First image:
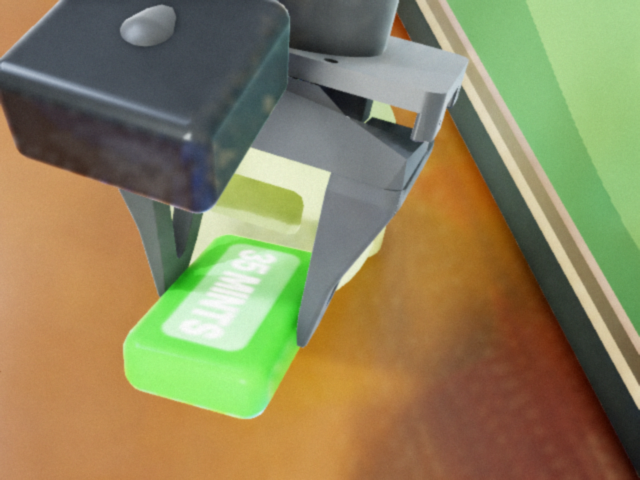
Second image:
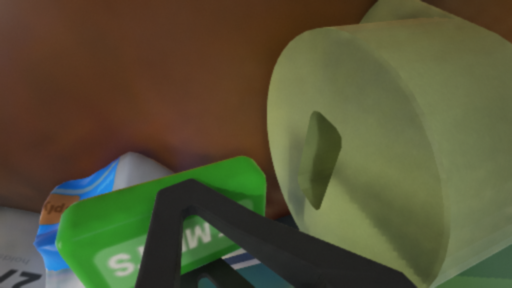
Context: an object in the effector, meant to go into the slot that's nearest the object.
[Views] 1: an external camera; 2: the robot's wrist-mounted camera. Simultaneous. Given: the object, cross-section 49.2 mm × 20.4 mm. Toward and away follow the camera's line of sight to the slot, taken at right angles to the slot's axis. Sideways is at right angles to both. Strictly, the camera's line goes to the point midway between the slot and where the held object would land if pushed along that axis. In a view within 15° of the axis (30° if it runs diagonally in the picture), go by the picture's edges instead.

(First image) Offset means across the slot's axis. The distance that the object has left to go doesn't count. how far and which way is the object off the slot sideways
24.1 mm right
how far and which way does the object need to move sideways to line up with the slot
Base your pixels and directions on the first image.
24.1 mm left
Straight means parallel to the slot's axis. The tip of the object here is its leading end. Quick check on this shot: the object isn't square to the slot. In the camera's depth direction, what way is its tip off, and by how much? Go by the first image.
Away from the camera, 3°
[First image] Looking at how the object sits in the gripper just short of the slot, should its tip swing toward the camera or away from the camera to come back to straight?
Its tip should swing 3° toward the camera.
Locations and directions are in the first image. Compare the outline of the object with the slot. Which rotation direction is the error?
Counterclockwise
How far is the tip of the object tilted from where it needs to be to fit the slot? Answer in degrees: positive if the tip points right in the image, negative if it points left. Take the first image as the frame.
+4°
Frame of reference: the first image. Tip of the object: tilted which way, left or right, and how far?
4° to the right
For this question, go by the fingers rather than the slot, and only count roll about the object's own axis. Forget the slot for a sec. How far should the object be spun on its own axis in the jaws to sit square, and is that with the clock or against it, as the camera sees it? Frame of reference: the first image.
7 degrees with the clock
